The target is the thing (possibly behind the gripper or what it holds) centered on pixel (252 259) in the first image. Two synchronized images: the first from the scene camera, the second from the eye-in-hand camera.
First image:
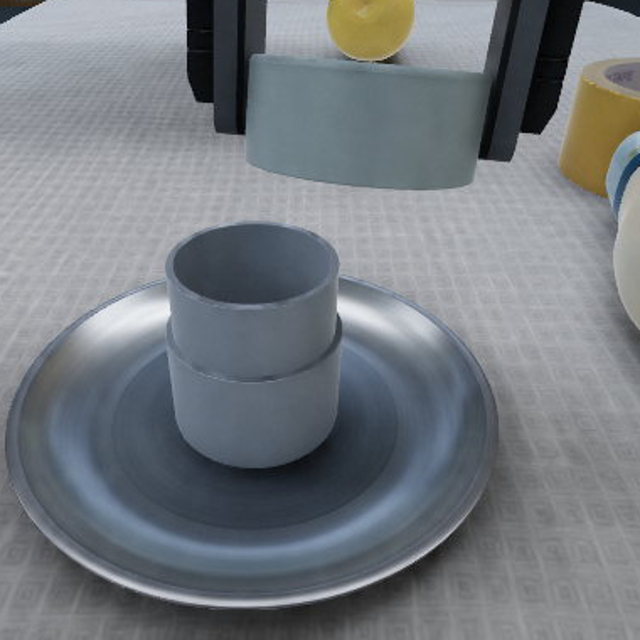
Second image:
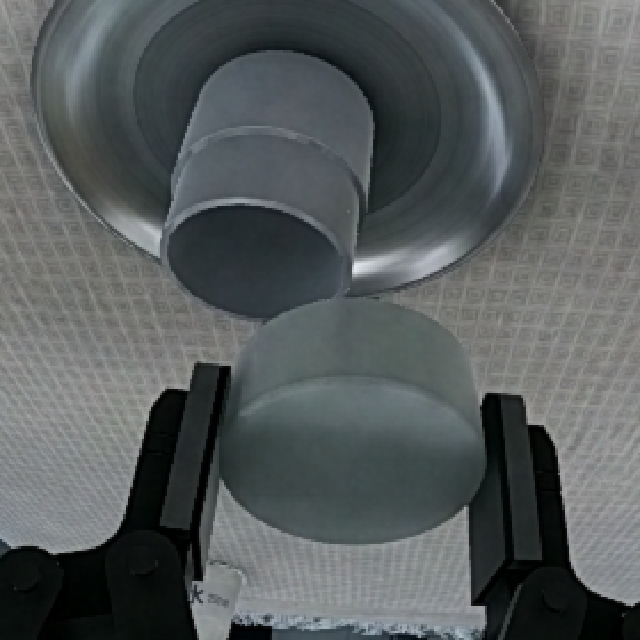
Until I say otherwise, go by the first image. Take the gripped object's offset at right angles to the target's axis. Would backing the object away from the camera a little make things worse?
No

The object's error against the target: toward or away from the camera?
Toward

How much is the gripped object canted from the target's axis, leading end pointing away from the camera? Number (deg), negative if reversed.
-13.6

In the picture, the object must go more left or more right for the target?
More left

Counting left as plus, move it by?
24.9 mm

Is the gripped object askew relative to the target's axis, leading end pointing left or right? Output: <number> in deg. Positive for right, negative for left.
-3.9

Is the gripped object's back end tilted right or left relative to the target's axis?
Right

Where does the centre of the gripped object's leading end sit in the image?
(357,167)

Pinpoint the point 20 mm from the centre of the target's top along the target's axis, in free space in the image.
(250,188)

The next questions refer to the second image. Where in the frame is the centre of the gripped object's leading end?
(353,392)

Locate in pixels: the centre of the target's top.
(254,267)

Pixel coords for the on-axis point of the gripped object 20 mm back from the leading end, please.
(351,467)

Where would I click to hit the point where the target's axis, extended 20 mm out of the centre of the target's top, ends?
(239,339)

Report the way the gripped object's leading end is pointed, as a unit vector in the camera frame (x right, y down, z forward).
[0.09, -0.64, 0.76]

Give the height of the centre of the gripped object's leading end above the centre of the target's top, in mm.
28.1 mm

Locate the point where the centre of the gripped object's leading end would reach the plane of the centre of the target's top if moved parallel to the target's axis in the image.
(363,287)

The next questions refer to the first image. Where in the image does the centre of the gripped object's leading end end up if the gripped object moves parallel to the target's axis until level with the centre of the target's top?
(349,272)
